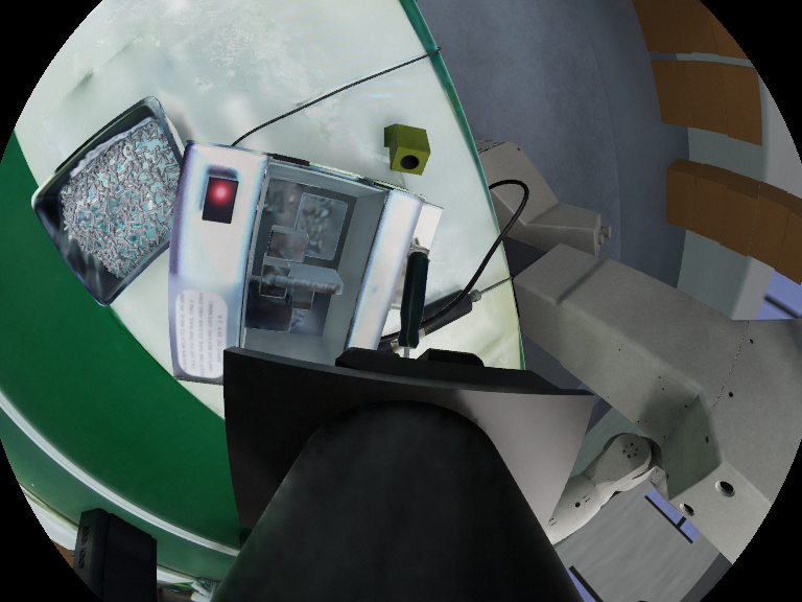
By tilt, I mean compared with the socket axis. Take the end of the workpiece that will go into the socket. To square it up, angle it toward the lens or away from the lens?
Away from the lens
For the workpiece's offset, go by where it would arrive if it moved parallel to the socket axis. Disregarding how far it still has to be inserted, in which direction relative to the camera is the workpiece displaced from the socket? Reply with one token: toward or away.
away
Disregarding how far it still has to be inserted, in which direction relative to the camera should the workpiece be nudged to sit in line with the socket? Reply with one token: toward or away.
toward
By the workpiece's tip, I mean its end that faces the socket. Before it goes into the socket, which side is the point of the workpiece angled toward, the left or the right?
It's angled toward the right.
